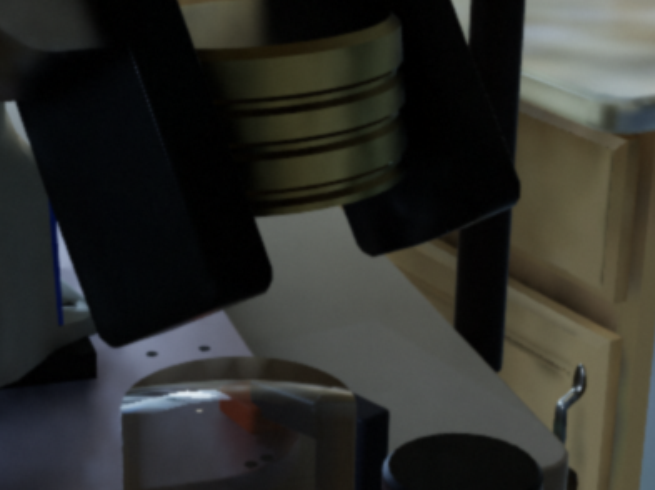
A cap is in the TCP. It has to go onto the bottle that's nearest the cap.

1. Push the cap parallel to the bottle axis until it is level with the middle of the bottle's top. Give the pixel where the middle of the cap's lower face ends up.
x=261, y=372

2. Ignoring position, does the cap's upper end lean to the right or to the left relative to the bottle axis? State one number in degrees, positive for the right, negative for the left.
-5

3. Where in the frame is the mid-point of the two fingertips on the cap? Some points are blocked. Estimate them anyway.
x=322, y=271

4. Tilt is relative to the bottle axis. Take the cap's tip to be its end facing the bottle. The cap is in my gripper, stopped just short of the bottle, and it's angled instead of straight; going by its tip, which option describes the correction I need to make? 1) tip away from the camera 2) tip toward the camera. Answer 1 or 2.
1

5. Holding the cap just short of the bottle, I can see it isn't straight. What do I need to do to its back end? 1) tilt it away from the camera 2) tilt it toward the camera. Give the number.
2

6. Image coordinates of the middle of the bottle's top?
x=239, y=404

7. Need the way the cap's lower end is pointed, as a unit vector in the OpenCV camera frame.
[0.05, 0.94, 0.33]

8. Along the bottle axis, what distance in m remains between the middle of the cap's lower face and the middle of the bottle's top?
0.0226 m

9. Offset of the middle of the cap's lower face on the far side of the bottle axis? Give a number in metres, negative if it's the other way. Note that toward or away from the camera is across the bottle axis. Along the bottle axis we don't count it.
+0.0081

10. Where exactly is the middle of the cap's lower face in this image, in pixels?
x=262, y=177
